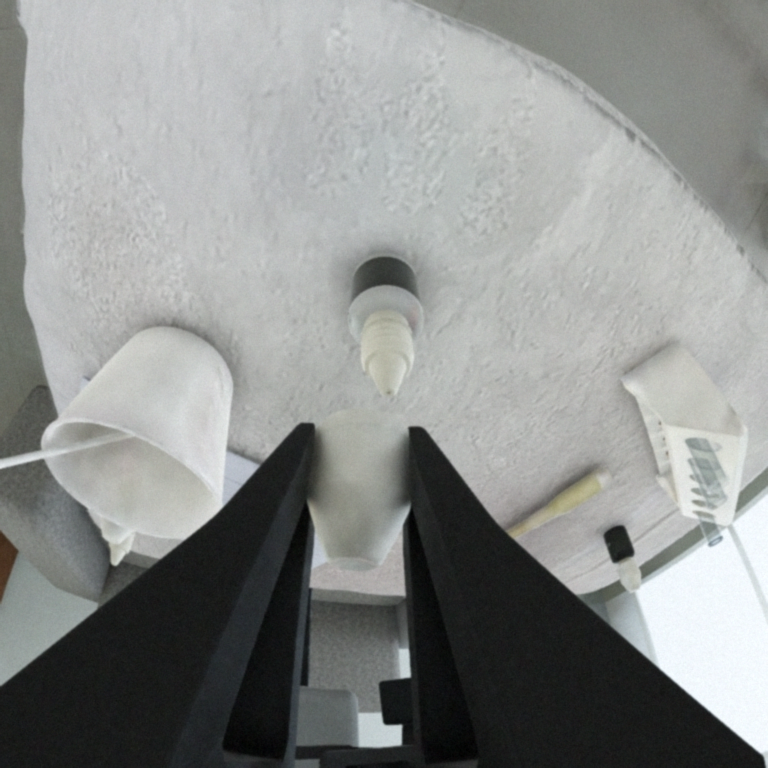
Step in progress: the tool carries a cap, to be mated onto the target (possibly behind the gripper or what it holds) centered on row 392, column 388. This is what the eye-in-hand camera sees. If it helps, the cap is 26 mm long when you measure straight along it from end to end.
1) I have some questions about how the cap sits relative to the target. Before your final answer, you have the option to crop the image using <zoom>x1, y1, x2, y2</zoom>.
<zoom>260, 300, 570, 610</zoom>
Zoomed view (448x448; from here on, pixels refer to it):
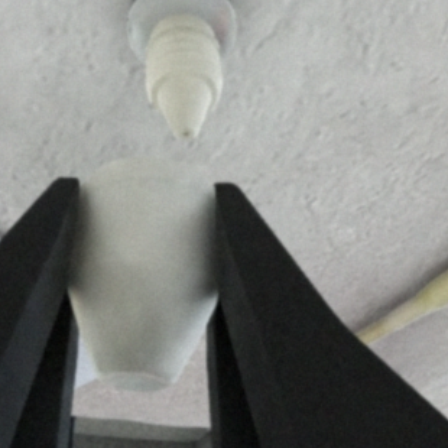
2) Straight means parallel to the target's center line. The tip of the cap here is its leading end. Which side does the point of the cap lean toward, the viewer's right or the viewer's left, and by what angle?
The viewer's right, 5°
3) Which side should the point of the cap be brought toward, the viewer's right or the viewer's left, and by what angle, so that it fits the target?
The viewer's left, 5°
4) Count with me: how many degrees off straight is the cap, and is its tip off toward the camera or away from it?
4 degrees, toward the camera.
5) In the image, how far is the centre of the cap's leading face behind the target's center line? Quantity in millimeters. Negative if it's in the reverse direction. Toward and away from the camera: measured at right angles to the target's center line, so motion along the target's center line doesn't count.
-2
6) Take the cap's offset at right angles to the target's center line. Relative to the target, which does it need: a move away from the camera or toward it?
away
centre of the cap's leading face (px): (149, 202)
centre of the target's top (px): (186, 133)
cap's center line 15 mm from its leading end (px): (142, 299)
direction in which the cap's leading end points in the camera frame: [0.03, -0.71, 0.70]
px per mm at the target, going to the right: 6.3
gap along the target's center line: 16 mm
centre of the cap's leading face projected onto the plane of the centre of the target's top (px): (148, 126)
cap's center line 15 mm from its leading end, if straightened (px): (151, 295)
